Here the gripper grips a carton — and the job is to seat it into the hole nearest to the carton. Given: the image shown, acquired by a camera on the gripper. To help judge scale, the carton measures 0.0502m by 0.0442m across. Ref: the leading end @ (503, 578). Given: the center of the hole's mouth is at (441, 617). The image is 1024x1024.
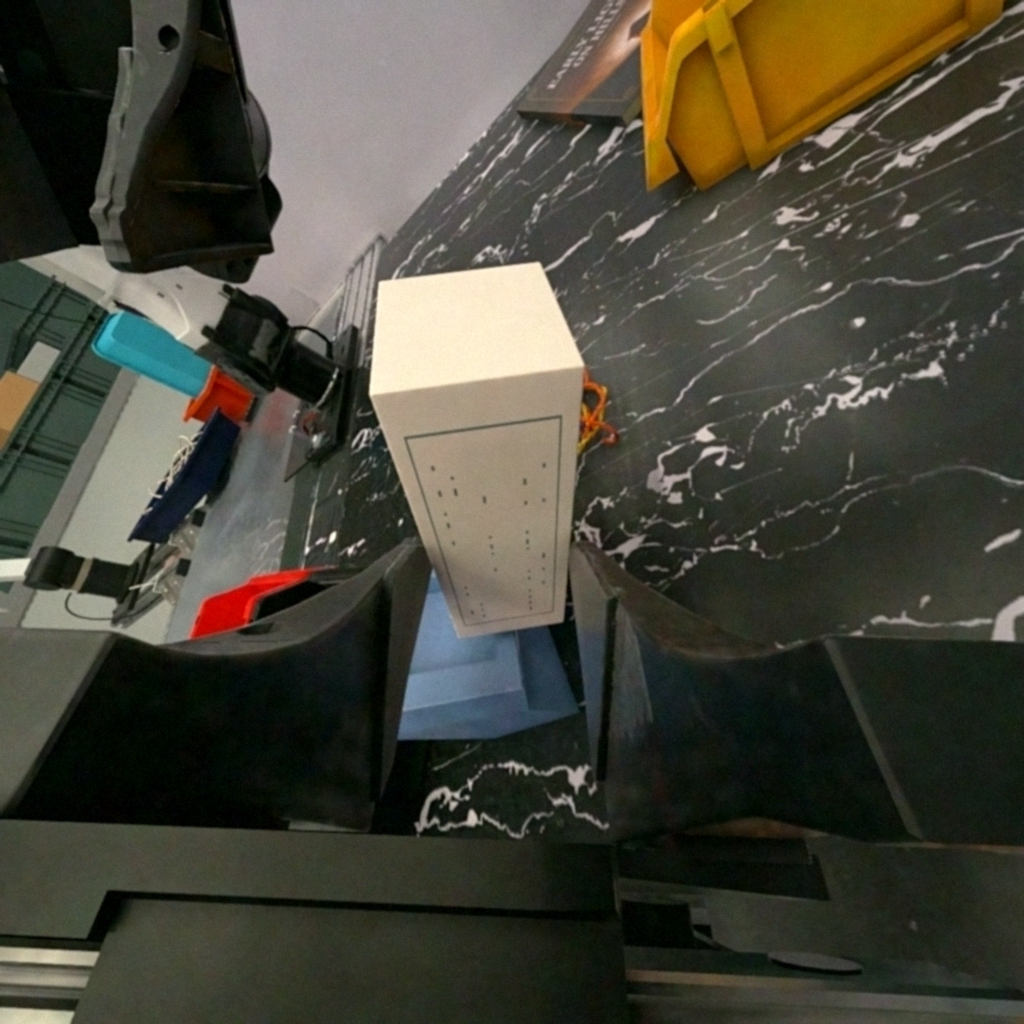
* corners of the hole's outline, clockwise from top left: (395, 583), (486, 567), (496, 659), (385, 679)
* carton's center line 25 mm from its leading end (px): (498, 547)
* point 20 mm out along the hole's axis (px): (430, 589)
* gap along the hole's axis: 0.014 m
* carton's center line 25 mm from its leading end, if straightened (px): (494, 538)
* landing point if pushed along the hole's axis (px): (507, 598)
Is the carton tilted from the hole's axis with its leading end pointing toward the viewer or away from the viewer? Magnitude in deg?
12° away
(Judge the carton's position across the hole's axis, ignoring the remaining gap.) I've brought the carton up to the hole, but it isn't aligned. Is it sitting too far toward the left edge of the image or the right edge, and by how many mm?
The right edge, 32 mm
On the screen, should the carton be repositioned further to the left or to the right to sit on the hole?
It should be repositioned further to the left.
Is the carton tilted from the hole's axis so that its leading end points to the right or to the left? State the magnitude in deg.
1° left
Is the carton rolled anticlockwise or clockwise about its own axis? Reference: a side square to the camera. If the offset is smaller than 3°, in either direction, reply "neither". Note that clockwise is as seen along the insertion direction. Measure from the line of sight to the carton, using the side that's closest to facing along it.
neither
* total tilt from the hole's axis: 12°
